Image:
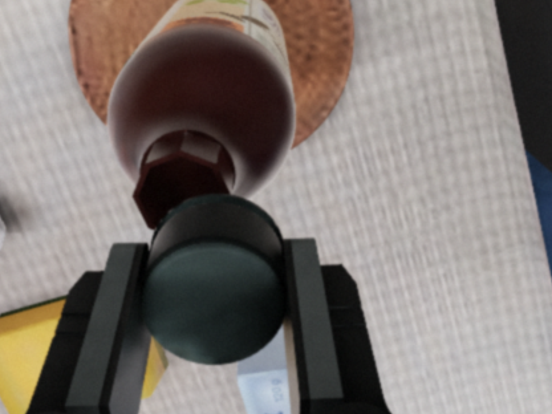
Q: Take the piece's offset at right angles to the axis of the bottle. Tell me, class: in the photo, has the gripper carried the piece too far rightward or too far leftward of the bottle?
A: It has carried it too far rightward.

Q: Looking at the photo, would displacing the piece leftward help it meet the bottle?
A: Yes

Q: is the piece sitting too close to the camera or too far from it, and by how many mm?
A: too far from the camera, 4.8 mm
